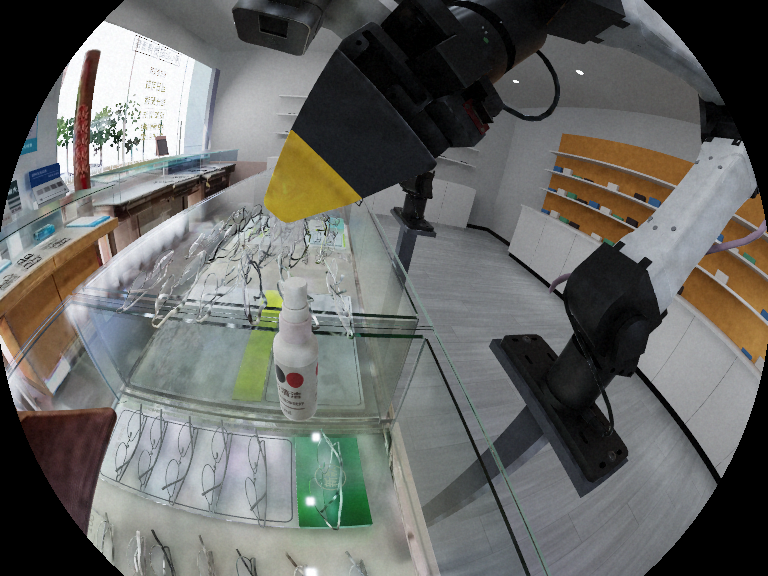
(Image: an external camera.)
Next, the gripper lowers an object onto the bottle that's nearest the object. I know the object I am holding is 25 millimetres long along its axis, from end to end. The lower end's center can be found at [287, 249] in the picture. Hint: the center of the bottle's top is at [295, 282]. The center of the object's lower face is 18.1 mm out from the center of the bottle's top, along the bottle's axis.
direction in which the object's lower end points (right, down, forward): [-0.07, 0.91, 0.41]
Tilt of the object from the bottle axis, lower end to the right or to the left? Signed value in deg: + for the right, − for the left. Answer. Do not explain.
+5
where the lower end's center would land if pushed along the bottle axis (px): [286, 281]
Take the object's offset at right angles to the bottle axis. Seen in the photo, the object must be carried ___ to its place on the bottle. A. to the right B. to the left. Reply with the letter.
A
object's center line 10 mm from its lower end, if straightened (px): [288, 230]
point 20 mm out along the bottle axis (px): [297, 246]
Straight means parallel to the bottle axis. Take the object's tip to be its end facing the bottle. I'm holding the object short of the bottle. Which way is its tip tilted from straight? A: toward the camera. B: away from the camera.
A
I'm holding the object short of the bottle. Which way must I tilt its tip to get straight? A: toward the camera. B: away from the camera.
B
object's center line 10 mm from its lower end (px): [286, 229]
